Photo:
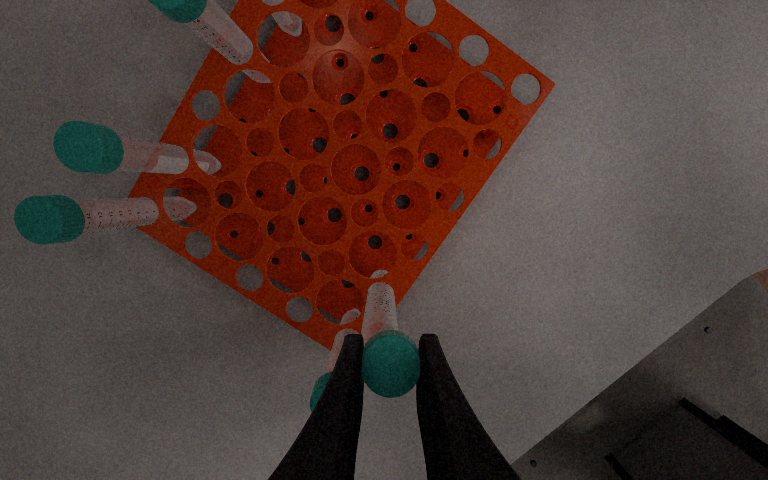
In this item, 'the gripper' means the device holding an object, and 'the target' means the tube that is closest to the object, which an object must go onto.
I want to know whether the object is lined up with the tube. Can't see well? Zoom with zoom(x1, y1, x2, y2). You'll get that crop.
zoom(300, 270, 450, 420)
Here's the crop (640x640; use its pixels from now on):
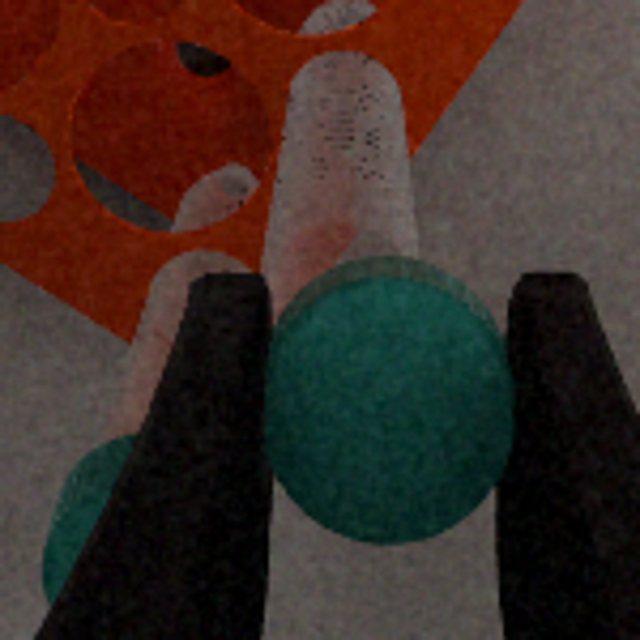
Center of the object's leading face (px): (385, 382)
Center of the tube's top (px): (339, 293)
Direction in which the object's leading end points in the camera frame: [0.01, 0.14, 0.99]
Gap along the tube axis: 24.7 mm
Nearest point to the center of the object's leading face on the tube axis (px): (334, 420)
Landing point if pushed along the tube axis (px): (382, 261)
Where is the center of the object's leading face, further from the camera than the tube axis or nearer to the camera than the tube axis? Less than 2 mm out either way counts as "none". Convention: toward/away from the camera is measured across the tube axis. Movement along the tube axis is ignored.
Nearer
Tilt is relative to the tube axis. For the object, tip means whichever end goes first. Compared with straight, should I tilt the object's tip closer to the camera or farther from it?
Closer to the camera.
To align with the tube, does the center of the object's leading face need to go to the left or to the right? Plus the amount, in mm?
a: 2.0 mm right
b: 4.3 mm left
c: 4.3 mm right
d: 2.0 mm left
b
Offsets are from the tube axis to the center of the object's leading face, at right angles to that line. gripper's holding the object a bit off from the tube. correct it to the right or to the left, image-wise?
to the left
